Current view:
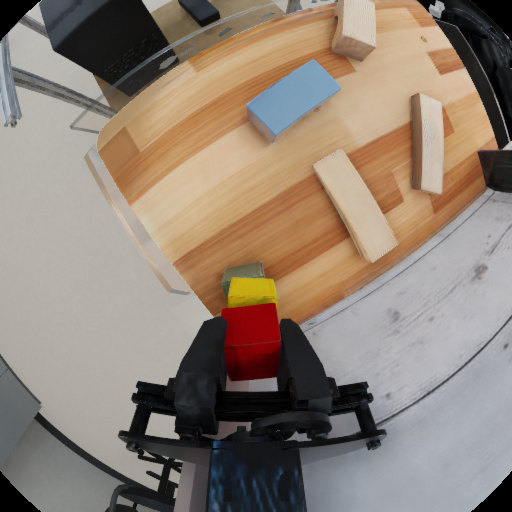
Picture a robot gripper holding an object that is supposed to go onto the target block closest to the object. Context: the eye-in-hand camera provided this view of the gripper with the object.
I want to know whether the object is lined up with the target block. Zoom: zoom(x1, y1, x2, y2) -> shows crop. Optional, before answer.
zoom(180, 270, 300, 390)
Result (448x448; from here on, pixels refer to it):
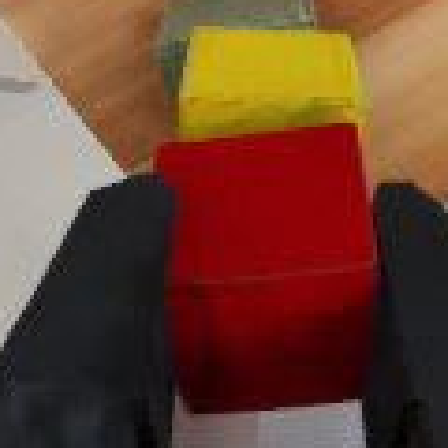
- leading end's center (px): (269, 203)
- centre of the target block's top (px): (269, 180)
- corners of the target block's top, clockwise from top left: (177, 95), (368, 102), (352, 254), (179, 249)
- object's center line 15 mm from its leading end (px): (270, 274)
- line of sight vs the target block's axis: 32°
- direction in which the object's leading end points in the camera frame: [-0.02, -0.42, 0.91]
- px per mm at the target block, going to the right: 6.3
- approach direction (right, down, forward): [-0.02, -0.29, 0.96]
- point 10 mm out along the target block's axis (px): (269, 216)
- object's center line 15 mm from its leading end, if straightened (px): (269, 262)
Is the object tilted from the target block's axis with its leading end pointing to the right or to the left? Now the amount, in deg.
0°
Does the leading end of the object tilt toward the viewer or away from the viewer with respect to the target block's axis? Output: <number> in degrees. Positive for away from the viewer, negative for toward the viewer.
-8
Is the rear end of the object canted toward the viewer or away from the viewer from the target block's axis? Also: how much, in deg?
away, 8°
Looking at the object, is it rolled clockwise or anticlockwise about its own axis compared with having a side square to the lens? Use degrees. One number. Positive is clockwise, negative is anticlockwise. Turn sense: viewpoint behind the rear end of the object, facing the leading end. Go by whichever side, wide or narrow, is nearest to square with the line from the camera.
-8
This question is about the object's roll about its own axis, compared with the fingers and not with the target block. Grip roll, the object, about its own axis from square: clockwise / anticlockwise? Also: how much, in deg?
anticlockwise, 10°
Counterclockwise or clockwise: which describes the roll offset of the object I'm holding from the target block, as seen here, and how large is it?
Counterclockwise, 11°.
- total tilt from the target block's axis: 8°
